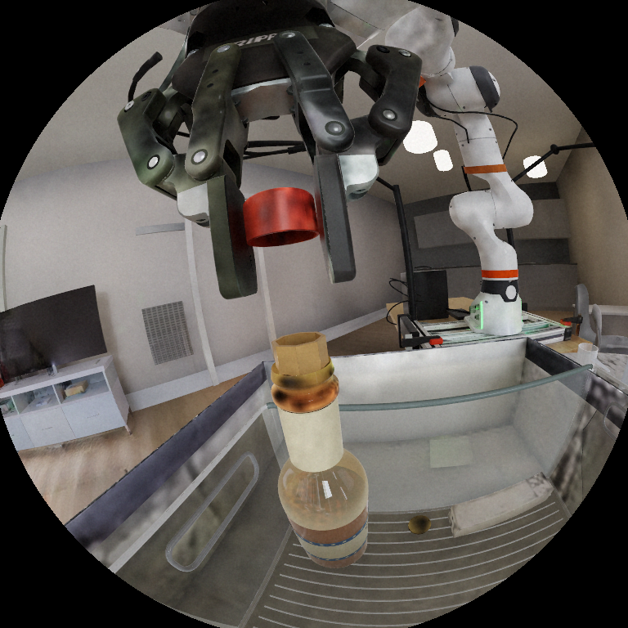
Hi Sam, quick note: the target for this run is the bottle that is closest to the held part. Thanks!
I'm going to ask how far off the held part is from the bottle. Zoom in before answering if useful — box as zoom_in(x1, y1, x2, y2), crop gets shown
zoom_in(180, 190, 410, 420)
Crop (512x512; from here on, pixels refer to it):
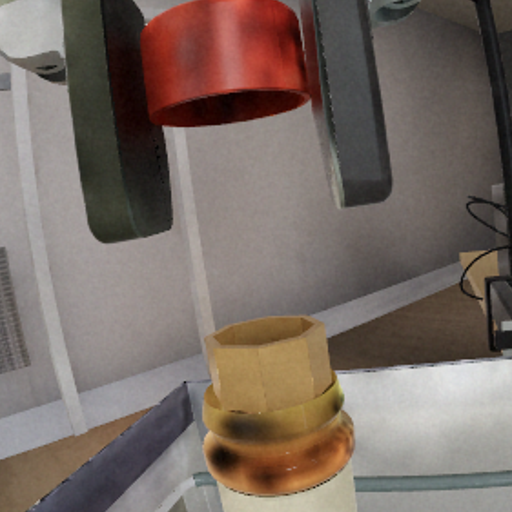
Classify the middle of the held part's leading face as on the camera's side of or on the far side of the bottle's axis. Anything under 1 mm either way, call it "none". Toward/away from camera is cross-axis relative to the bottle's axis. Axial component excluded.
Camera's side
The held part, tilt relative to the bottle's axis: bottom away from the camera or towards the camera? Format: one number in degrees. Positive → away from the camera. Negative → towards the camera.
0
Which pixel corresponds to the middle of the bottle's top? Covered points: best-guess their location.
x=262, y=330
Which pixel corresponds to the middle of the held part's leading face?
x=230, y=110
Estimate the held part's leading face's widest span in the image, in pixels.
163
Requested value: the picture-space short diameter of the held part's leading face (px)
33
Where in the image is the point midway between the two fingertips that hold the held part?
x=243, y=214
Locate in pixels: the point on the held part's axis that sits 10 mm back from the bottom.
x=222, y=48
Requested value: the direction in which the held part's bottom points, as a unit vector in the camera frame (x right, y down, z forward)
[0.13, 0.98, 0.15]
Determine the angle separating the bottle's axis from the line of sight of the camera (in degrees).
76
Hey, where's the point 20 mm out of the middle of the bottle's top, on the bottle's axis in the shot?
x=244, y=206
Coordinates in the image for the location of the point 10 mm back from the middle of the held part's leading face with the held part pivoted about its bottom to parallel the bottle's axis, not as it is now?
x=222, y=47
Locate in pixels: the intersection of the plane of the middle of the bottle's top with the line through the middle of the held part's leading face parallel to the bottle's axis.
x=263, y=336
